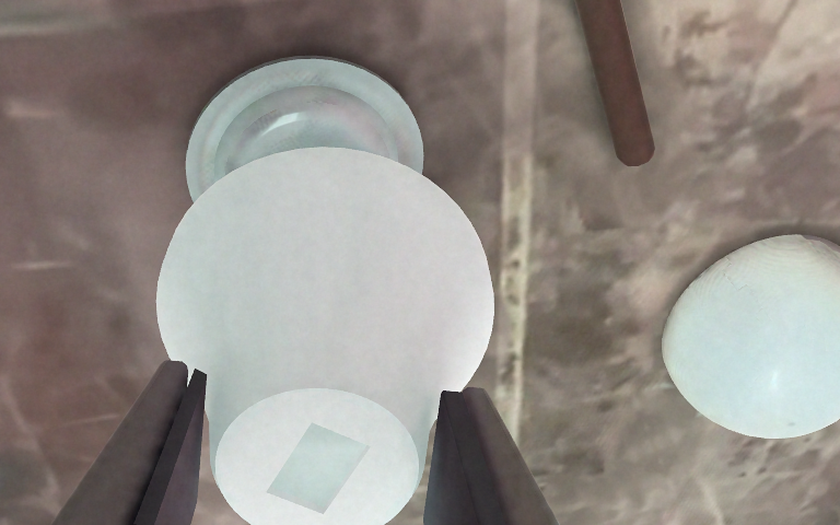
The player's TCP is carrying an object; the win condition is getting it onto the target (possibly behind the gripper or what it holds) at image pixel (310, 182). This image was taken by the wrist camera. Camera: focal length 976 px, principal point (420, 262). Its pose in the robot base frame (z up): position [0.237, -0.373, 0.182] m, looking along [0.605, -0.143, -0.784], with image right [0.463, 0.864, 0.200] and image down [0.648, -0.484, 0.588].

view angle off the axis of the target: 32.2°
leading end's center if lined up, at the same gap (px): (333, 288)

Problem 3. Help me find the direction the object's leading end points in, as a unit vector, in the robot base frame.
[0.18, 0.07, -0.98]

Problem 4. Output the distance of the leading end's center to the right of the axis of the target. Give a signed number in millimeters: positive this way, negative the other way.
-0.9

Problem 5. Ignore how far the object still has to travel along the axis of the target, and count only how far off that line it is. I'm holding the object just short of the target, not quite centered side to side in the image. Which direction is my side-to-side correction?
Rightward.
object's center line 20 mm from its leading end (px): (324, 356)
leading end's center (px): (328, 292)

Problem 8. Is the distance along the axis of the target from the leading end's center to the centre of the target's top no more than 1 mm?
no
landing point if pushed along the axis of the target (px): (306, 185)
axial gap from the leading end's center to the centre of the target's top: 36.6 mm

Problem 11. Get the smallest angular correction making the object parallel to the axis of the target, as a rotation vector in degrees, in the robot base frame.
[-4, 10, 0]

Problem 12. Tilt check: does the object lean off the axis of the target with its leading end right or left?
right

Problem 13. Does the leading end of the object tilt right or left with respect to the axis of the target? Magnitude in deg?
7.8° right

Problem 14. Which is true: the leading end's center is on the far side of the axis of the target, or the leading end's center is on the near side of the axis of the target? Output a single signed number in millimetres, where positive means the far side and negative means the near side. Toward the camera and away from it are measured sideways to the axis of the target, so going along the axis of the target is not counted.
0.6
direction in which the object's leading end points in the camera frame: [-0.05, -0.50, 0.87]

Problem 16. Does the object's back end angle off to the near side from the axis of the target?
yes

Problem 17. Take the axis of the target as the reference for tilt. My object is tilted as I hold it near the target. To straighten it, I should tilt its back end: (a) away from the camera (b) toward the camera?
a
